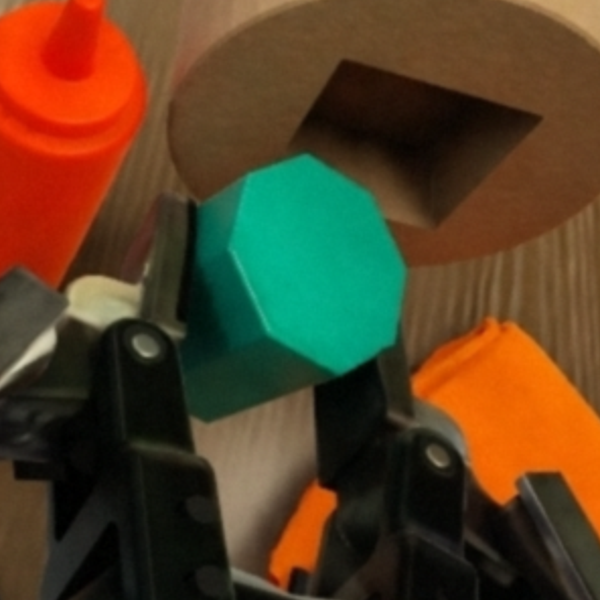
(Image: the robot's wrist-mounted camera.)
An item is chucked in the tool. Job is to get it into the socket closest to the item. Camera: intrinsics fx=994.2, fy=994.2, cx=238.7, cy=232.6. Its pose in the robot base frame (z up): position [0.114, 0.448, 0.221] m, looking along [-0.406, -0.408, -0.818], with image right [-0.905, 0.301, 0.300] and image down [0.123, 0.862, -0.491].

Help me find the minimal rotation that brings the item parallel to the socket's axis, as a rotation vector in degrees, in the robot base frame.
[1, -1, 7]

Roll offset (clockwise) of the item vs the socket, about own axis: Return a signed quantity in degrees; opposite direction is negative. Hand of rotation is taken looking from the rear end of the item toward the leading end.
18

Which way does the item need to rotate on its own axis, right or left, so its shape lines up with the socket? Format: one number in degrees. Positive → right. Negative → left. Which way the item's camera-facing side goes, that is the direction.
-18

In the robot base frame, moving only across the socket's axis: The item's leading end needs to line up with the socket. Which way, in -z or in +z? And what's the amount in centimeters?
+z, 0.7 cm

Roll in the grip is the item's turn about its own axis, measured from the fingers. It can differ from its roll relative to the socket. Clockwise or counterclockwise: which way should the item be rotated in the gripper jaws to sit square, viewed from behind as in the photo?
Counterclockwise

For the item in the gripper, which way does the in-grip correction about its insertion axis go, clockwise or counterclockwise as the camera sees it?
counterclockwise

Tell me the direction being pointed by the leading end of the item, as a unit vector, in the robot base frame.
[-0.49, -0.87, 0.03]

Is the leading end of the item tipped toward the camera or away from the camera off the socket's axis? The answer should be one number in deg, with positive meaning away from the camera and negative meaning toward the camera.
1

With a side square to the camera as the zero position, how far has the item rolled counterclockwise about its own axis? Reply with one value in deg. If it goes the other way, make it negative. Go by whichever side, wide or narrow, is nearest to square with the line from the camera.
-31

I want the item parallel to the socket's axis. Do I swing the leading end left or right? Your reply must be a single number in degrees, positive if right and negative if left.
-7

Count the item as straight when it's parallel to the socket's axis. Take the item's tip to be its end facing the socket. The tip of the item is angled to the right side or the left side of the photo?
It is angled to the right side.
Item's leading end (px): (274, 211)
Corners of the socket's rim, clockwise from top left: (342, 57), (545, 116), (434, 230), (260, 186)
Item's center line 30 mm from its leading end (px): (246, 347)
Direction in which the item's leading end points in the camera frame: [0.19, -0.83, 0.53]

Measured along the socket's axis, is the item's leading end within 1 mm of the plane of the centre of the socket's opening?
No
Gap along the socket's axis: 1.6 cm
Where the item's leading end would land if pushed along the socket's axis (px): (278, 148)
